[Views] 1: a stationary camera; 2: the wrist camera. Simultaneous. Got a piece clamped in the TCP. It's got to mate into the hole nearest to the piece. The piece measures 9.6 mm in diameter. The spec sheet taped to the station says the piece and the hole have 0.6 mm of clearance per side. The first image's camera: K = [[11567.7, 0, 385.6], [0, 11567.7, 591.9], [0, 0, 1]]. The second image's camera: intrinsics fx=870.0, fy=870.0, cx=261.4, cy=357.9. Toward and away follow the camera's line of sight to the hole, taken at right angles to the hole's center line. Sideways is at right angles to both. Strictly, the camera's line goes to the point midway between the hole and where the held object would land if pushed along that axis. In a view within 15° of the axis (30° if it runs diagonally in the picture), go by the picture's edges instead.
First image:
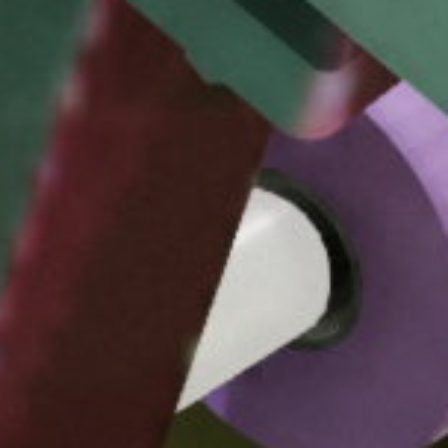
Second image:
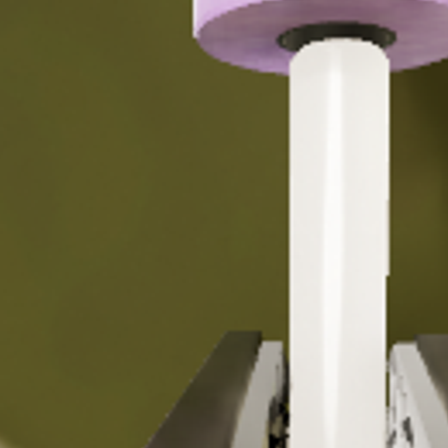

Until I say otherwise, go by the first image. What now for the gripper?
Move the piece 0.002 m away from the camera. Then slide it straight in.
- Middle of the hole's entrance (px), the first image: (283, 259)
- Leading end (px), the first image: (279, 252)
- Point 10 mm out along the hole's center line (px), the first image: (178, 326)
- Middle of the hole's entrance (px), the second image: (336, 40)
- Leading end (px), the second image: (339, 51)
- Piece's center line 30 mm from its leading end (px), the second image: (337, 357)
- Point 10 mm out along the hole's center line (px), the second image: (335, 142)
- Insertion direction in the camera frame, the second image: [0.00, -1.00, -0.07]
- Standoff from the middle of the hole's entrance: 0.002 m
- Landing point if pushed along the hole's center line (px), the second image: (339, 35)
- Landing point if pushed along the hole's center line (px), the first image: (295, 242)
